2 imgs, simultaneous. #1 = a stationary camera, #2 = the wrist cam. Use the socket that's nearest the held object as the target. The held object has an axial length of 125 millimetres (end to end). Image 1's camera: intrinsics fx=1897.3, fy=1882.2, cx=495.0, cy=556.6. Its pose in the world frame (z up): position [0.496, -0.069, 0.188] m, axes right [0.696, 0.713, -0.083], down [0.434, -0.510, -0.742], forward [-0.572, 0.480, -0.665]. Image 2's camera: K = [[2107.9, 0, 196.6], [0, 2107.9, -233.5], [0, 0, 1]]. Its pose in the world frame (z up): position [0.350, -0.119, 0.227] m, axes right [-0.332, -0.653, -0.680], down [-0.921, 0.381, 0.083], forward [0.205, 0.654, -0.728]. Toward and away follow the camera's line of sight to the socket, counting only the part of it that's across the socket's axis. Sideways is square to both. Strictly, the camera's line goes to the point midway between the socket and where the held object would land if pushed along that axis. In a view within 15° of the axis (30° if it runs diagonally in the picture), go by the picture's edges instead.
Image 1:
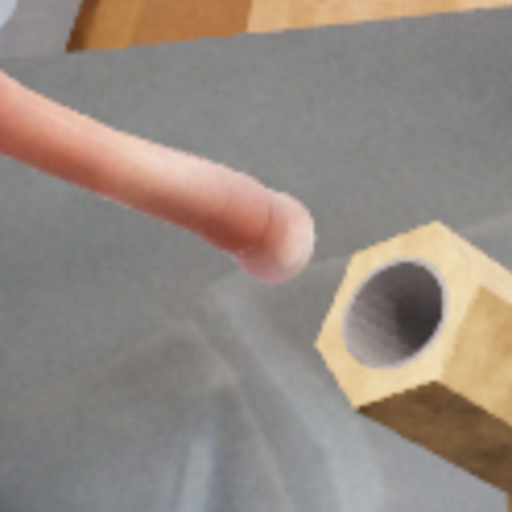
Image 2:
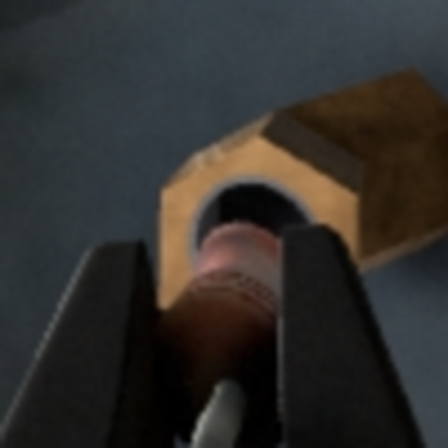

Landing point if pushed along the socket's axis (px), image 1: (393,313)
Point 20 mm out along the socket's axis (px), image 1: (282,244)
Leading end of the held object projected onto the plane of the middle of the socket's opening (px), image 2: (258,253)
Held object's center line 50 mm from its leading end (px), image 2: (239,322)
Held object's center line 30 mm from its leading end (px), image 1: (82,143)
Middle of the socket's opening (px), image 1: (394,314)
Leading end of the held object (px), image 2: (248,280)
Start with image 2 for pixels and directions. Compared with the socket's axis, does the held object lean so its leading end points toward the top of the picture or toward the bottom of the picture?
Down
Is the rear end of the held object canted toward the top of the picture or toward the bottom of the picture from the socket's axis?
Up
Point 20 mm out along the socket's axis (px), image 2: (247,277)
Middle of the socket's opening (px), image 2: (258,250)
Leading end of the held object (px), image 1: (283,244)
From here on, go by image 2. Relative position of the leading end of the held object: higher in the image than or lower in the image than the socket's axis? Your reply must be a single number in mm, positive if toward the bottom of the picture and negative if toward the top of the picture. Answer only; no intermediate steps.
0.3
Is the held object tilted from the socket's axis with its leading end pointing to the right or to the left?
Left
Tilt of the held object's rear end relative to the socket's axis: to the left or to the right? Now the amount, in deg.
Right, 3°
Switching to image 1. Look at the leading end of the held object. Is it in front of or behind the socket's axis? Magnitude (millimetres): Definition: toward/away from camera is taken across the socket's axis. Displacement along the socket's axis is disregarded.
Behind, 0.3 mm
